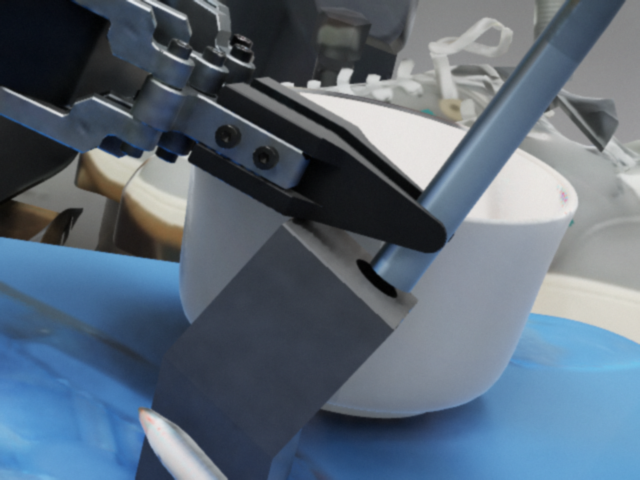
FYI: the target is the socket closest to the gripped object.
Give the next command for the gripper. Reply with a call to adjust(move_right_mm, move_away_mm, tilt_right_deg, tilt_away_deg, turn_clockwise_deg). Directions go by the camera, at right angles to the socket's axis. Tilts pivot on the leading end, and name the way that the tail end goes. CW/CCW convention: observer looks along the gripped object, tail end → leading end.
adjust(-2.1, 0.6, 6, -1, 0)
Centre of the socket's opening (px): (376, 278)
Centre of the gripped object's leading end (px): (390, 277)
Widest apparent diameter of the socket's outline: 55 px
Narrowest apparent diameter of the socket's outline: 14 px
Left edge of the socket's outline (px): (356, 259)
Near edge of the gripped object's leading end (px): (386, 281)
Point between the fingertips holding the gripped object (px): (456, 241)
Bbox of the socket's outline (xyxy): [356, 259, 397, 297]
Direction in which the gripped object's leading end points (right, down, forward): [-0.57, 0.78, 0.25]
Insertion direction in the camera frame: [-0.65, 0.71, 0.27]
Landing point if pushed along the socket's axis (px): (382, 285)
